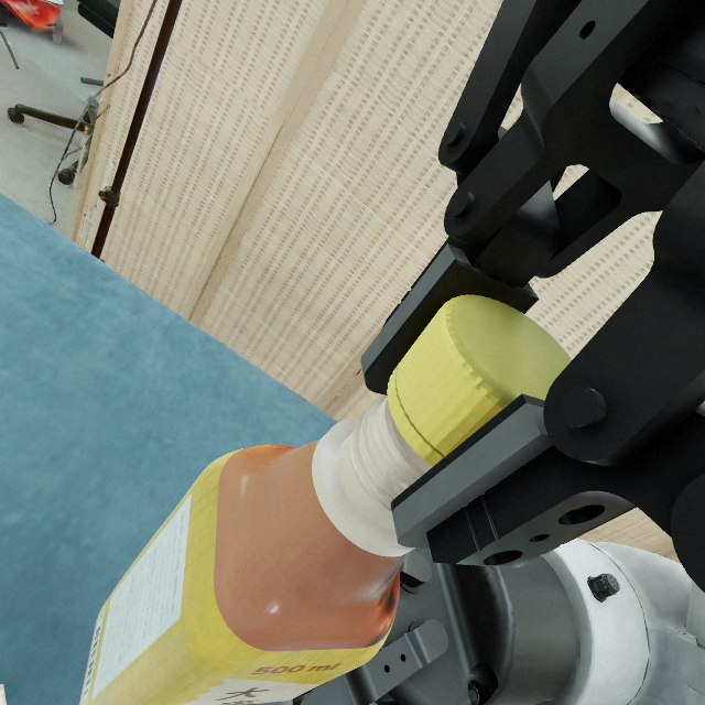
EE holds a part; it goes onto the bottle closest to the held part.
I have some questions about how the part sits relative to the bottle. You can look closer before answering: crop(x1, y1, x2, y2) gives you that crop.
crop(340, 300, 620, 580)
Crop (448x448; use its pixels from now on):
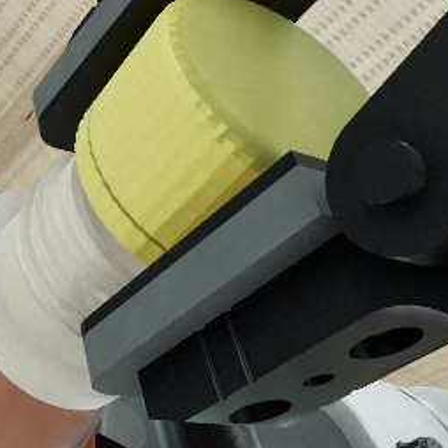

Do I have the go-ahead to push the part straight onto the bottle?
Not yet. Tilt the part's back end 5° down in the image and 7° away from the camera, pivoting on its leading end. Then slide it straight on.
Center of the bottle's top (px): [147, 217]
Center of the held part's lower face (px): [179, 190]
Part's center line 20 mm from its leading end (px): [278, 86]
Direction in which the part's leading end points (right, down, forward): [-0.41, 0.66, 0.62]
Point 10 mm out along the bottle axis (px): [198, 174]
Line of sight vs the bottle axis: 56°
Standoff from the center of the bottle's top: 6.5 mm
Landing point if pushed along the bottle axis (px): [147, 217]
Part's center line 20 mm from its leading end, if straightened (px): [296, 92]
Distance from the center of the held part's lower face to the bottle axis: 0.0 mm
